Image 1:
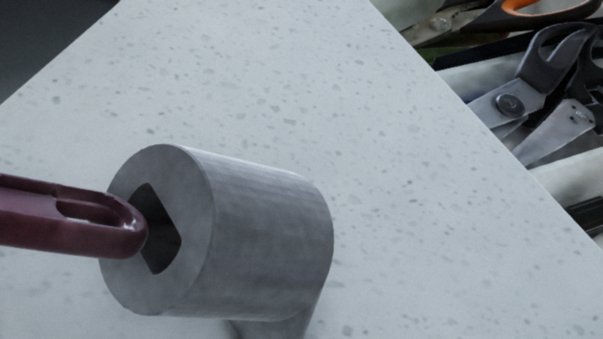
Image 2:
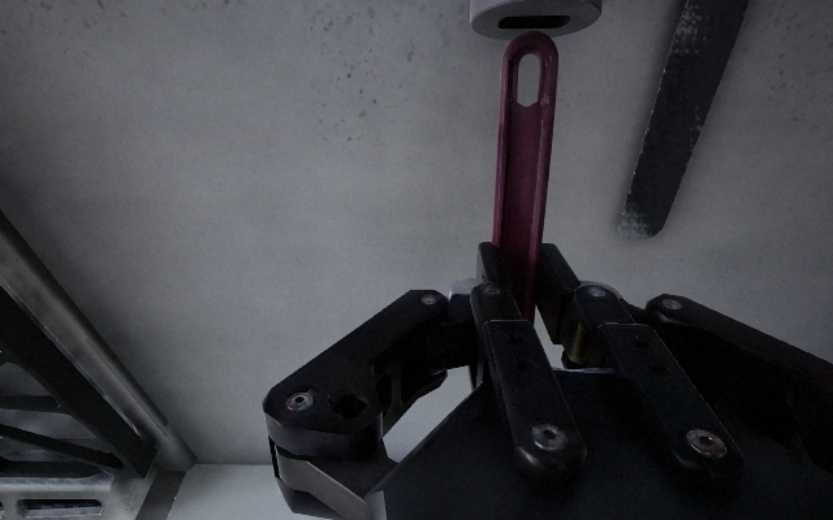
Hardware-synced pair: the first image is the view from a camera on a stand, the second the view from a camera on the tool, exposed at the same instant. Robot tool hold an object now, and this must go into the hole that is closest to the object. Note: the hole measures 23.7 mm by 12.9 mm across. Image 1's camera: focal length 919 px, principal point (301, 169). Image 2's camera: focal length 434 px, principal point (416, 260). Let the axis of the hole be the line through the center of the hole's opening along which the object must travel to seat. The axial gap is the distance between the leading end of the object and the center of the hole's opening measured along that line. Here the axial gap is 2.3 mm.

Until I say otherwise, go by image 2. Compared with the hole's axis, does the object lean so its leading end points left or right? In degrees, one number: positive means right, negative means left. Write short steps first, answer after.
Leading end at (531, 31)
50 mm back along its center line: (522, 178)
If it were straight, that would be at (524, 178)
The difference has a component of 2.2 px left
At about 2.8 px/mm, that's 2.2 / 2.8 = 0.8 mm
Its tail end leans asin(0.8 / 50) = 1° that way, so its leading end points right
Answer: 1
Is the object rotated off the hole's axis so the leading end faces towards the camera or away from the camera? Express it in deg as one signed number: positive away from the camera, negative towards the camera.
1
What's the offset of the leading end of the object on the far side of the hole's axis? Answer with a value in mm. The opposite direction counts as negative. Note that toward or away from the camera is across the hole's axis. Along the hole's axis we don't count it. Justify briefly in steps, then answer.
Image 2: leading end at (531, 31), hole at (533, 22)
Image 1: leading end at (139, 231), hole at (151, 227)
Let g be the gap along the axis, d the offset away from image 2's camera, and s the offset to the right in image 2
s ≈ -0.5 mm
In image 2 it looks 2.7 mm out along the axis: 0.96 g + 0.29 d = 2.7
In image 1 it looks 1.2 mm across the axis (down is positive): 0.88 d + 0.48 s = 1.2
Solving: g = 2.3 mm, d = 1.6 mm
Answer: 1.6
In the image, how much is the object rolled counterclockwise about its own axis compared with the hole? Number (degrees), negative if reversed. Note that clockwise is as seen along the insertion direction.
8
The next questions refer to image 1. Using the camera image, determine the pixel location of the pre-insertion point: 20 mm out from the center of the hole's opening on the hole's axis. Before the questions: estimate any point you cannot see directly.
(84, 218)
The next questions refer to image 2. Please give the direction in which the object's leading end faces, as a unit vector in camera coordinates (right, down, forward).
[0.02, -0.98, -0.19]
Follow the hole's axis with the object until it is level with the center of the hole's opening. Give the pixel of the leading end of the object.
(531, 24)
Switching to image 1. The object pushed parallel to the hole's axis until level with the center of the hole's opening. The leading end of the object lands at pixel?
(147, 232)
